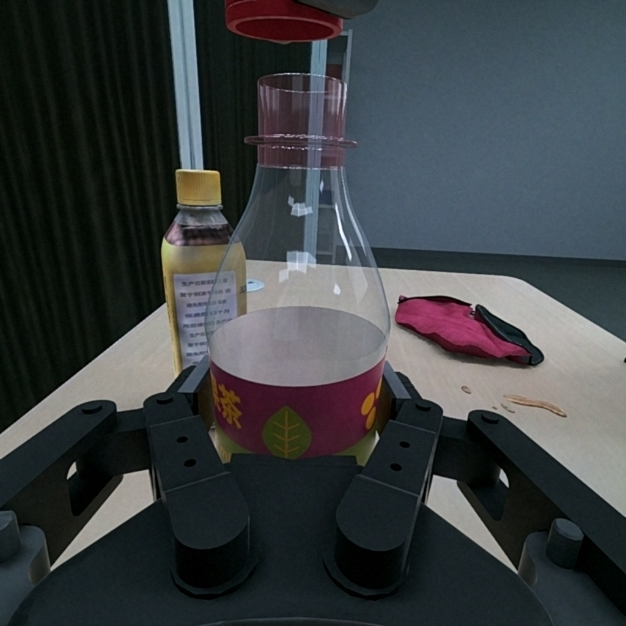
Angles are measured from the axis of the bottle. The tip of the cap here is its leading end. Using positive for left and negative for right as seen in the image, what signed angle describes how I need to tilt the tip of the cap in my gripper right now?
2°
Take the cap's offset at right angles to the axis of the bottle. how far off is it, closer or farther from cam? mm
closer, 2.4 mm
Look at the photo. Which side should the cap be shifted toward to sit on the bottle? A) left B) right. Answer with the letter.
B
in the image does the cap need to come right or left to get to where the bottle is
right
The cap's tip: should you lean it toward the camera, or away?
toward
